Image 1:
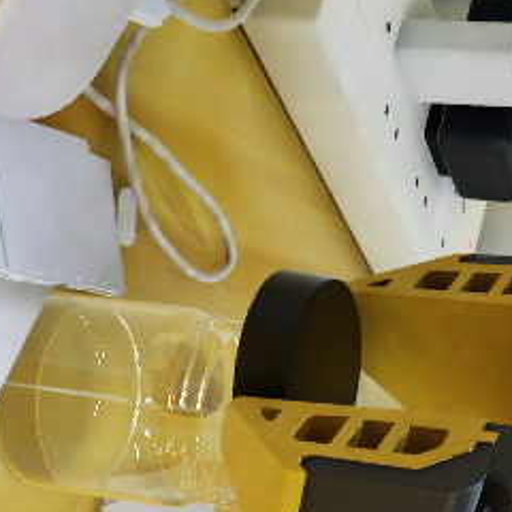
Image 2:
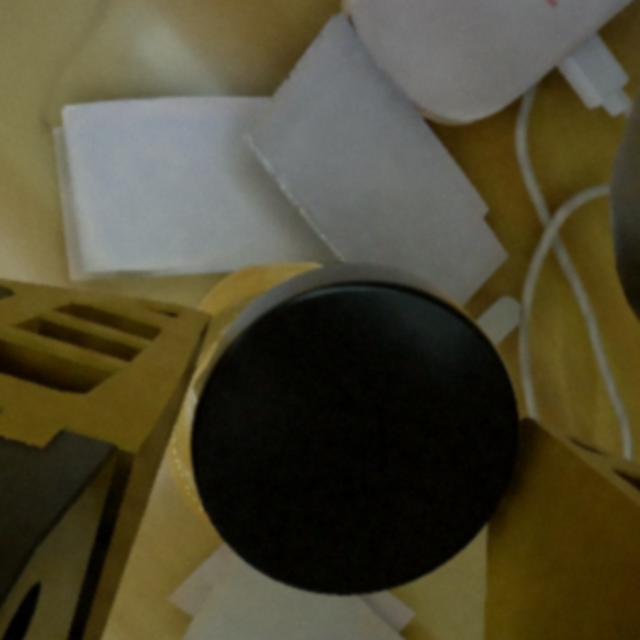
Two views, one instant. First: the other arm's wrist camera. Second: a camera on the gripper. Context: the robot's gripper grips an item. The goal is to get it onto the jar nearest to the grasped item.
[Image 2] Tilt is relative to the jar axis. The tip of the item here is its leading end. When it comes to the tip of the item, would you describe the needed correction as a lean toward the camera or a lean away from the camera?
Away
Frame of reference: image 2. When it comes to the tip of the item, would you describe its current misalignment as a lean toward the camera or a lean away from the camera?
Toward
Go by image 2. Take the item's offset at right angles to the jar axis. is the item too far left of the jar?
no
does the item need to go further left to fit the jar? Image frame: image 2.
yes
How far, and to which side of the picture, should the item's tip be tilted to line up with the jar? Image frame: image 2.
2° to the left
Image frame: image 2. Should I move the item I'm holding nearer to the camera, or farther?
I should move it farther.
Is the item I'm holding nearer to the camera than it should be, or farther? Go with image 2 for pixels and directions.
It's nearer than it should be.
